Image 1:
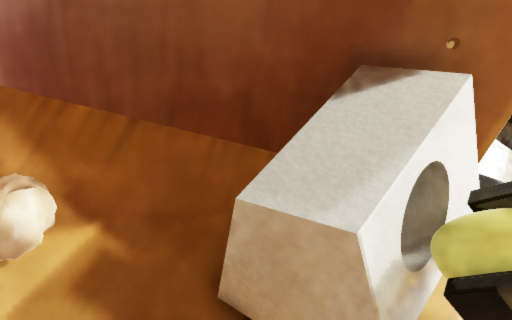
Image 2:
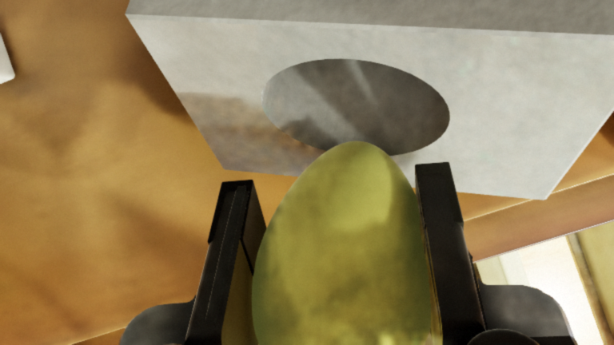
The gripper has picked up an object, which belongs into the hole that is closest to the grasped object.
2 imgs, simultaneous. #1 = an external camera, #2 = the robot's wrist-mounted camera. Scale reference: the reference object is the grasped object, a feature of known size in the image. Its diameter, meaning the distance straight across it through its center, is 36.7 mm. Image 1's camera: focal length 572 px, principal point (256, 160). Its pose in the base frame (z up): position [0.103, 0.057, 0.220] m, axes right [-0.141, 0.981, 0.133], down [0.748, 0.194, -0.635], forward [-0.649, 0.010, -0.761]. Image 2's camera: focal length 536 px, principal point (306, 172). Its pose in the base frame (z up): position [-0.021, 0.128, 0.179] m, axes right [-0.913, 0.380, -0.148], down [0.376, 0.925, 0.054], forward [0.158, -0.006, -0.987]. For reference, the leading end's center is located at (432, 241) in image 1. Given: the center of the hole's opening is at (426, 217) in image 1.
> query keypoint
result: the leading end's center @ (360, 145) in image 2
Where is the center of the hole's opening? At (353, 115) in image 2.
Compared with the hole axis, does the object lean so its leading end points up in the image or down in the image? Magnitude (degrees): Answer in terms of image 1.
Down, 0.3°
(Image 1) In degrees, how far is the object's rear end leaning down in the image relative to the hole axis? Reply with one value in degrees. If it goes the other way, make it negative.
-0.3
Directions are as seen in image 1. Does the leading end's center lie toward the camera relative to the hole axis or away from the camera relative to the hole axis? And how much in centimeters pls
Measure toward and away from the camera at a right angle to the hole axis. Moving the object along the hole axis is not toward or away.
Away, 1.03 cm
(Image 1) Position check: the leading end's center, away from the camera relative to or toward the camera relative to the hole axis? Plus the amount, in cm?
Away, 1.03 cm
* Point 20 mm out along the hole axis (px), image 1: (486, 232)
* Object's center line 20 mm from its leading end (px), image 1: (490, 257)
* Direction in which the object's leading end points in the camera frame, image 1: [-0.77, -0.17, 0.61]
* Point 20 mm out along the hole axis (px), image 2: (340, 205)
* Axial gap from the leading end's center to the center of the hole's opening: 0.02 cm
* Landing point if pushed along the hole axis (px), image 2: (360, 144)
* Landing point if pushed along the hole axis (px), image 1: (431, 241)
